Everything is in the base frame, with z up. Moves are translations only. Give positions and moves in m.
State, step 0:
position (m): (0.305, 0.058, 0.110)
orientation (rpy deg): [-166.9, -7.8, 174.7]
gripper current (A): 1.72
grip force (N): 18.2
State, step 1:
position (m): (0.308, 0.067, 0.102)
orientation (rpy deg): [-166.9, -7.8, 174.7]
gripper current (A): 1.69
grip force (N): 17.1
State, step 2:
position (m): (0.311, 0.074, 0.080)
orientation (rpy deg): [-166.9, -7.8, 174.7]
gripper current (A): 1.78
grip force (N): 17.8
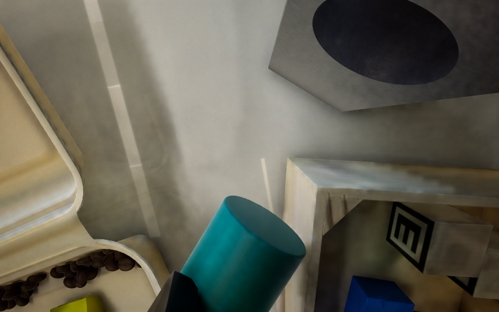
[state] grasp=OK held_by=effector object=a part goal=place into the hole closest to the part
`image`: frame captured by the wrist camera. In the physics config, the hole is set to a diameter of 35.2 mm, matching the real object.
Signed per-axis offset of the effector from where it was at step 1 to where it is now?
(0.003, 0.007, -0.022)
